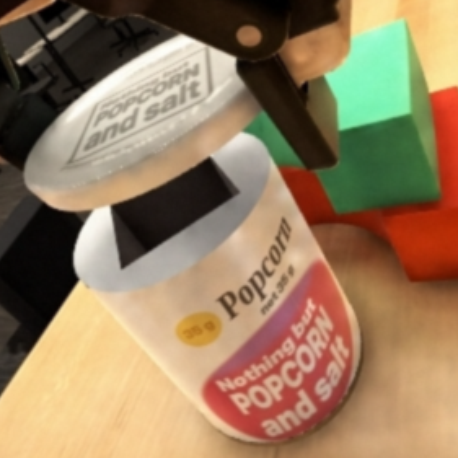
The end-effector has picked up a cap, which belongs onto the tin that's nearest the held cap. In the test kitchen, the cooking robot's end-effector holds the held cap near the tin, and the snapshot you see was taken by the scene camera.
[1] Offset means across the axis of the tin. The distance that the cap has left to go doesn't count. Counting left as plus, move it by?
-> 13.0 mm
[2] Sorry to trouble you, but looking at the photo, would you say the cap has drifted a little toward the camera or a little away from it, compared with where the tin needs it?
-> toward
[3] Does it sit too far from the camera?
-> No.
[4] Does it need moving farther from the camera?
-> Yes.
